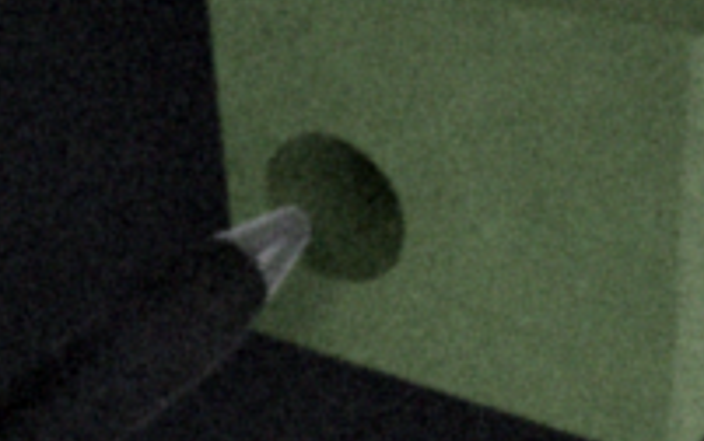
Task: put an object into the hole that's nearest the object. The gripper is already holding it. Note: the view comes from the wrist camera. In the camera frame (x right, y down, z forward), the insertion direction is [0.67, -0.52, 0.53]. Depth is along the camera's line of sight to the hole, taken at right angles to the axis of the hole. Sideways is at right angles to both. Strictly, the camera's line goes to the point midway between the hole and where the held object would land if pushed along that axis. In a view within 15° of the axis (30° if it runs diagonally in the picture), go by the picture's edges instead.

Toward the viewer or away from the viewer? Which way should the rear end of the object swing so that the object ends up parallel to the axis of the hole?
toward
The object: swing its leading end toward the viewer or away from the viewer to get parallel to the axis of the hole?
away
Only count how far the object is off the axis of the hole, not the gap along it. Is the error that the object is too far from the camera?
Yes
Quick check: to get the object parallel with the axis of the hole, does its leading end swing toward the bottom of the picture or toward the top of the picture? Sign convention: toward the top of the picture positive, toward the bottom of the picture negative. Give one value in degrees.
-0.7
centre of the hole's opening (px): (333, 209)
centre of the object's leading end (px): (298, 221)
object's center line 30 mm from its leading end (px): (75, 403)
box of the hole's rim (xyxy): [265, 133, 404, 281]
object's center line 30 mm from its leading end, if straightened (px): (93, 383)
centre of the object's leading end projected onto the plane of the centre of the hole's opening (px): (320, 203)
